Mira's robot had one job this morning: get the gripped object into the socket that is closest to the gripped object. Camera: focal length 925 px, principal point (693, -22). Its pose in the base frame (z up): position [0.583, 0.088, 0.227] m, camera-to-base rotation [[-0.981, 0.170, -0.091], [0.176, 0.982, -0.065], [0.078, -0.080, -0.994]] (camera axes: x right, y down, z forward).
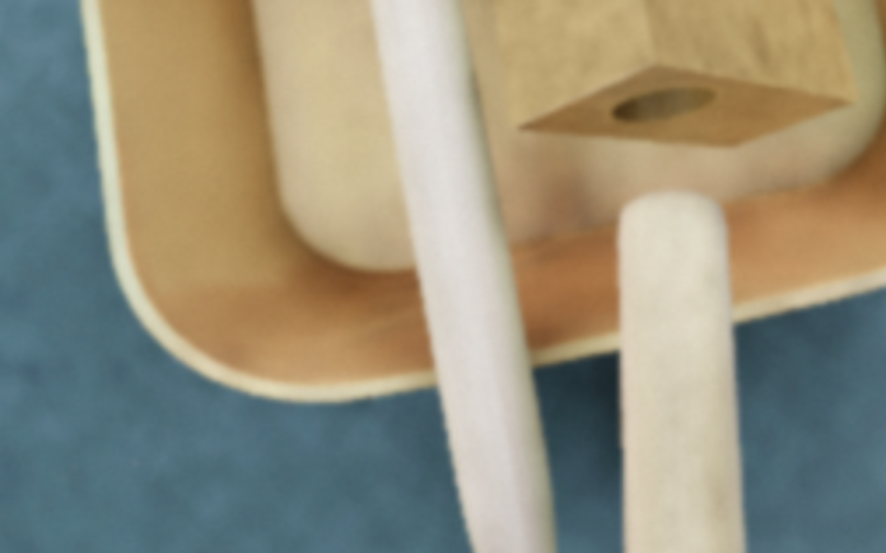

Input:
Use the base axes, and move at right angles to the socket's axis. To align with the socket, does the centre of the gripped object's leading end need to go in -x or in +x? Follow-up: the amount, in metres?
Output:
0.002 m -x
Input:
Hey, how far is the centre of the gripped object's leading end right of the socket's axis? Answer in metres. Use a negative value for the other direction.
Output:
-0.002
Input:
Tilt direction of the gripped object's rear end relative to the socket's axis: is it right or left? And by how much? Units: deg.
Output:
8.7° left
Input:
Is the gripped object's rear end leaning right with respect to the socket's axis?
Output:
no
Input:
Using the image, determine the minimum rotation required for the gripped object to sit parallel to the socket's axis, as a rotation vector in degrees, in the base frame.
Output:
[0, -3, 8]
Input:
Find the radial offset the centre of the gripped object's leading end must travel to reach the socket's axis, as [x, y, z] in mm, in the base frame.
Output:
[-1.9, 3.1, -9.1]
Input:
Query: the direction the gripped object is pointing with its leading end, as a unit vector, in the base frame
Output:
[-0.15, -0.93, -0.32]
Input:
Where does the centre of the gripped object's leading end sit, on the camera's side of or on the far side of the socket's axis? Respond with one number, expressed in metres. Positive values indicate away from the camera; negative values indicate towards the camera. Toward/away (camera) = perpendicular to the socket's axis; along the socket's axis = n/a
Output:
-0.010
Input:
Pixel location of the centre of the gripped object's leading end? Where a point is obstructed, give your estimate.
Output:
(671, 196)
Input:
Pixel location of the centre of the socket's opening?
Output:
(664, 105)
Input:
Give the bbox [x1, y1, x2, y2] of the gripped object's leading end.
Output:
[623, 187, 718, 204]
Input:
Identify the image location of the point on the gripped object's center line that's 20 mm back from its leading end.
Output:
(675, 344)
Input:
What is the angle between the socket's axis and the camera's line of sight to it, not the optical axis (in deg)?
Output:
74.6
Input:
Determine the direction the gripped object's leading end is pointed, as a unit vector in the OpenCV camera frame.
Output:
[-0.04, -0.92, 0.39]
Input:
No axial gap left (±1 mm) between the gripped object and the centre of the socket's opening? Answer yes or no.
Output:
no
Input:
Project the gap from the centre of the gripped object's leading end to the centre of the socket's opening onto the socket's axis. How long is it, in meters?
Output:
0.016 m
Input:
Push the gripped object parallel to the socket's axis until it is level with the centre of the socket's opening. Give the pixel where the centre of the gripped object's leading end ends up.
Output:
(651, 90)
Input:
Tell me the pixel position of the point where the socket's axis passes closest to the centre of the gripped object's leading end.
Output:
(683, 205)
